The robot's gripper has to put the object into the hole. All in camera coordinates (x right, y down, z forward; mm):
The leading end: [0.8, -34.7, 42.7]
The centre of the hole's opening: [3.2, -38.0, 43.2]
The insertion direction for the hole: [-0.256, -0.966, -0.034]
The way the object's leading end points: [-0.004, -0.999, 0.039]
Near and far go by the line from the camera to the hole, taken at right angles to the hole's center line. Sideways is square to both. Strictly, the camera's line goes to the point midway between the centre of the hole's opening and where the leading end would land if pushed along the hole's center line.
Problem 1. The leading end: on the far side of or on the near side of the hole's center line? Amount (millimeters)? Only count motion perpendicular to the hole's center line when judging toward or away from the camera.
1 mm to the near side
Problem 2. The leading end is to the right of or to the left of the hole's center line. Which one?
left
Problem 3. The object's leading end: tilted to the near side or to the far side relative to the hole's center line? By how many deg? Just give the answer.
7.7° to the far side
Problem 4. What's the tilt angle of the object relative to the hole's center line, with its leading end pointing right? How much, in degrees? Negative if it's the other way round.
13.1
